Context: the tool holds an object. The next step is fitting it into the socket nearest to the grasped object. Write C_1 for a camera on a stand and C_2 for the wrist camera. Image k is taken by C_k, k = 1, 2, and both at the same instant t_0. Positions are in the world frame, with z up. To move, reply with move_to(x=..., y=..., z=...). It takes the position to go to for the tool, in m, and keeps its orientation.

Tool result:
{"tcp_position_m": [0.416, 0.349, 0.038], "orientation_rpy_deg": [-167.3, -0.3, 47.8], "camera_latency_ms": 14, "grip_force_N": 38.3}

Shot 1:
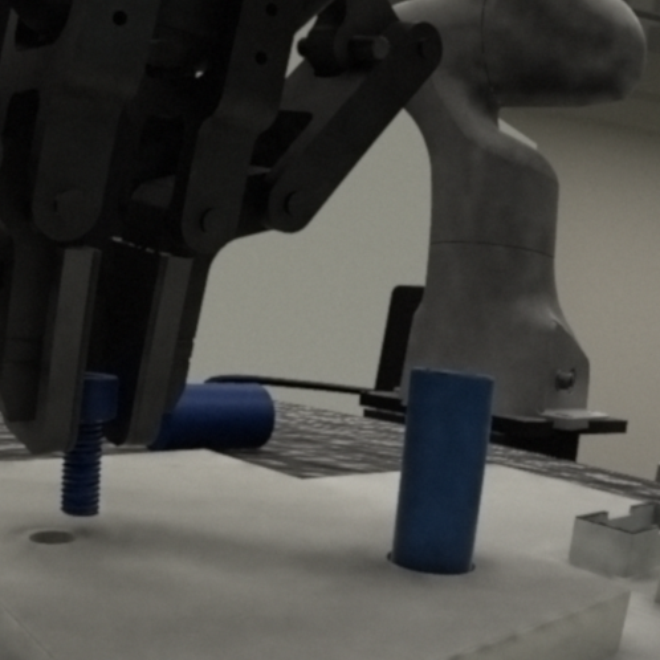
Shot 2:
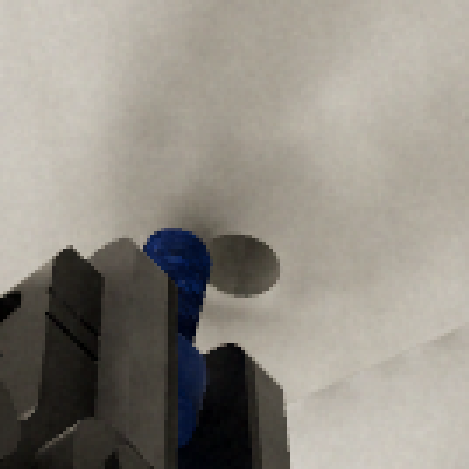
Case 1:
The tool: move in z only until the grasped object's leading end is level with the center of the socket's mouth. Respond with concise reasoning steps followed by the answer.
Now at [0.416, 0.349, 0.038]
Move by [0.000, 0.000, -0.003]
x: 0.416 + 0.000 = 0.416
y: 0.349 + 0.000 = 0.349
z: 0.038 - 0.003 = 0.035
So: move_to(x=0.416, y=0.349, z=0.035)
